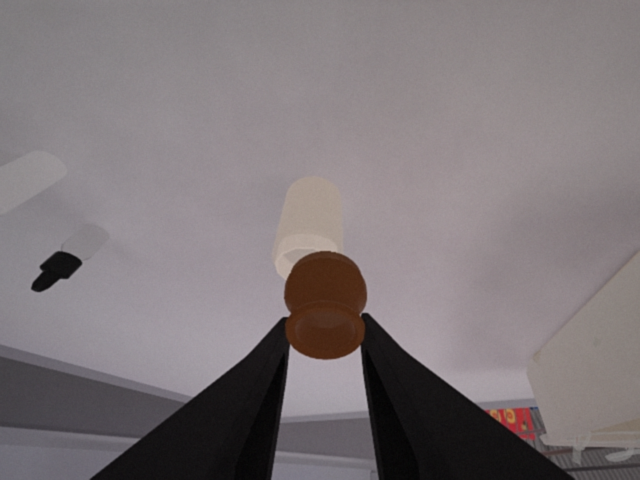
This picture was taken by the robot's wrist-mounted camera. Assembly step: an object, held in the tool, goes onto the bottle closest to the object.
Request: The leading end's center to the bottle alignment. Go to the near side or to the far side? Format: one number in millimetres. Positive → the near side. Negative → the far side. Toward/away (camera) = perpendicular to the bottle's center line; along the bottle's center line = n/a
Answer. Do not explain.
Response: 1
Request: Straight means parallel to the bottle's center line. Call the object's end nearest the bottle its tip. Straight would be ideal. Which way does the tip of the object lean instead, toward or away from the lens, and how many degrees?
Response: Away from the lens, 15°
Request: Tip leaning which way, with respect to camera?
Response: Away from the camera.
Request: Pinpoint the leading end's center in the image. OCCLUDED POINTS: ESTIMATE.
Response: [325, 281]
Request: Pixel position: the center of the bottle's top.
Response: [306, 268]
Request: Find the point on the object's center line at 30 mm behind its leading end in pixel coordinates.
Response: [324, 327]
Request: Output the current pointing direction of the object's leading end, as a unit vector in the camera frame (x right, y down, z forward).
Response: [0.03, -0.49, 0.87]
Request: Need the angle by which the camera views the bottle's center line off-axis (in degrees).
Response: 52°
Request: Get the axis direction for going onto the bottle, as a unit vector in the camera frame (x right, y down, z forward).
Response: [0.04, -0.70, 0.71]
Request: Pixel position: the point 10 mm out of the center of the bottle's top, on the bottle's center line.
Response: [305, 283]
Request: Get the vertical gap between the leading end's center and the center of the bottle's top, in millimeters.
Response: 8 mm
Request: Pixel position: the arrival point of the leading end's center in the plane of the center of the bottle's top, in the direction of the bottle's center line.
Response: [325, 270]
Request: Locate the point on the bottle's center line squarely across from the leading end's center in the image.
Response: [305, 279]
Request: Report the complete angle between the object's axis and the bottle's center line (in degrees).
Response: 15°
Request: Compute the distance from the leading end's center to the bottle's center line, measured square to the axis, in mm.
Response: 11 mm
